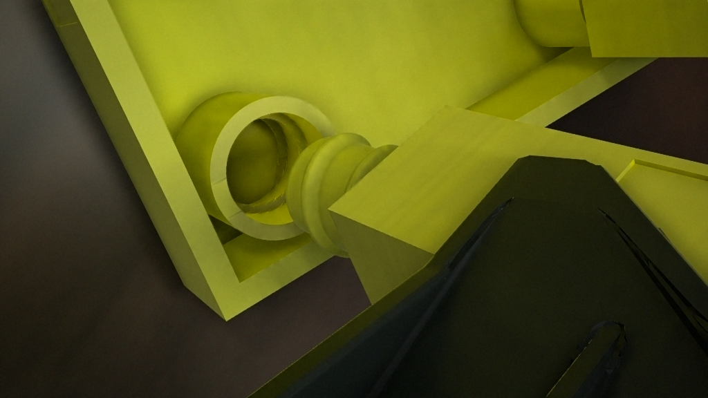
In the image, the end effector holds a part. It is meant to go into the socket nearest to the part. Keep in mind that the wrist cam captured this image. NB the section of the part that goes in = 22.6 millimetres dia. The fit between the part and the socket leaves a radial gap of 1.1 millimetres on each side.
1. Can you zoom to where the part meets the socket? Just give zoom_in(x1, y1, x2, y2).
zoom_in(120, 20, 470, 370)
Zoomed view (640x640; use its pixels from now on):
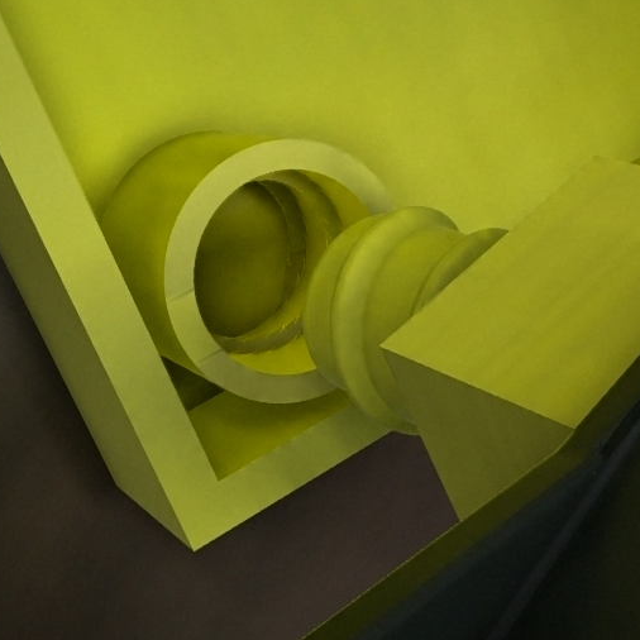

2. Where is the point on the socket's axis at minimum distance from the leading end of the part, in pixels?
(354, 292)

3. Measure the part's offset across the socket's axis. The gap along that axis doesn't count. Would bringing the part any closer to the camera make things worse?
No

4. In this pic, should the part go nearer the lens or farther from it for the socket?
Nearer

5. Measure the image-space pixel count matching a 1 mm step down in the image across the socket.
8.3

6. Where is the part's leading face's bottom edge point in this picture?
(344, 390)

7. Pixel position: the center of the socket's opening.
(291, 272)

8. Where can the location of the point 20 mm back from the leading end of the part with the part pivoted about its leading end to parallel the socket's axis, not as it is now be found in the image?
(470, 331)

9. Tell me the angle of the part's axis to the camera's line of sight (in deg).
43

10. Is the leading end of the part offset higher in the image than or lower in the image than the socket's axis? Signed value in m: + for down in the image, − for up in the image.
0.0004

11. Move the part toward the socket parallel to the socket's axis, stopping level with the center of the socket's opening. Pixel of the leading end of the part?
(310, 282)

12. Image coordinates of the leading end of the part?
(374, 302)

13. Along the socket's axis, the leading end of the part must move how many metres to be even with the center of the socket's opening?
0.0165 m

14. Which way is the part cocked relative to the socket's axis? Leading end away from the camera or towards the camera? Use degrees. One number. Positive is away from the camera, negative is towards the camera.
-13
